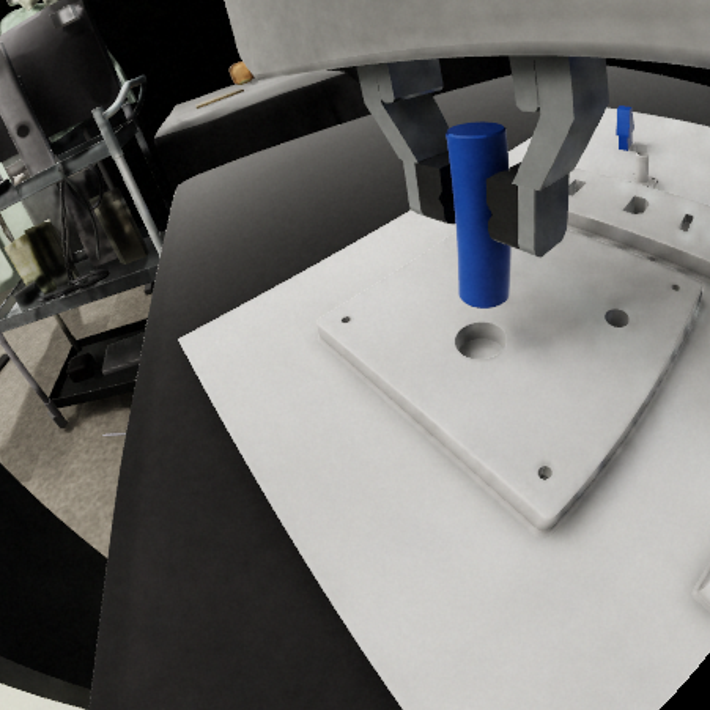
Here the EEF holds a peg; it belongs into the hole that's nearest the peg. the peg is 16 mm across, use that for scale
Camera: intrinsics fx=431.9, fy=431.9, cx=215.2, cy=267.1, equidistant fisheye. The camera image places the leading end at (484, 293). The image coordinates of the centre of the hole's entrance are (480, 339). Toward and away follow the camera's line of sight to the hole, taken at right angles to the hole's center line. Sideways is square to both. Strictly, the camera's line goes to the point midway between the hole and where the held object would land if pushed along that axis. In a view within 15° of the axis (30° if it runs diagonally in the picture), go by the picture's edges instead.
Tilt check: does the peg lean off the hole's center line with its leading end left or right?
left

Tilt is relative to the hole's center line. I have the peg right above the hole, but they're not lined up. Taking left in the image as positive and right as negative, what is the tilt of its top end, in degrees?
-3°

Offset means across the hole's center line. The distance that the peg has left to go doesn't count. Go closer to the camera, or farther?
Closer.

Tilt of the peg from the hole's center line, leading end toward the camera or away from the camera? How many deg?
toward, 3°

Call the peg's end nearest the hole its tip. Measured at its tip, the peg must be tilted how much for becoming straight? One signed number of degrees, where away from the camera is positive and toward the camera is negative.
+3°

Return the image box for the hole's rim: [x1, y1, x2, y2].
[455, 321, 506, 358]

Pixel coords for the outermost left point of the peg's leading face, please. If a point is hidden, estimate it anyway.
(458, 293)

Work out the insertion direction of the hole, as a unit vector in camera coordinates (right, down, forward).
[0.36, 0.83, 0.42]

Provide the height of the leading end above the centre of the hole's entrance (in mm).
17 mm

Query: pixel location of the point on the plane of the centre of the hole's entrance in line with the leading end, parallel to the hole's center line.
(484, 335)
